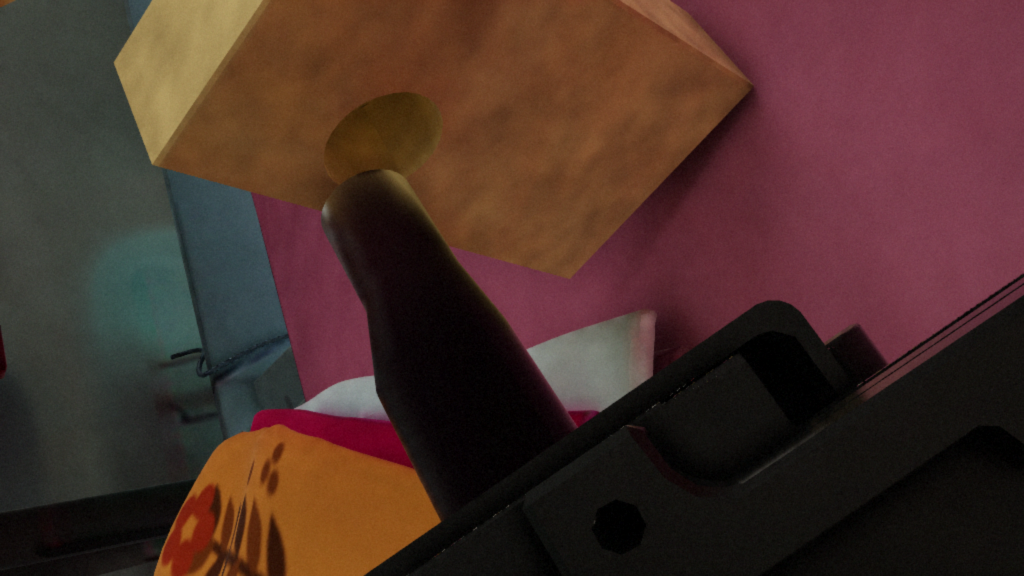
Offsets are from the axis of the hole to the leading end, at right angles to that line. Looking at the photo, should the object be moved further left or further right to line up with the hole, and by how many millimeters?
Further right, 8.6 mm

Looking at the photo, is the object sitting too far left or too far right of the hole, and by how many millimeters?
Too far left, 8.6 mm

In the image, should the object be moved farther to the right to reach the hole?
Yes

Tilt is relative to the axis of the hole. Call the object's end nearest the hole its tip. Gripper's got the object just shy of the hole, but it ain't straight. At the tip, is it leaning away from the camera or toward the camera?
Away

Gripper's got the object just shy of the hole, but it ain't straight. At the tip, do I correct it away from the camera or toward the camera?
Toward
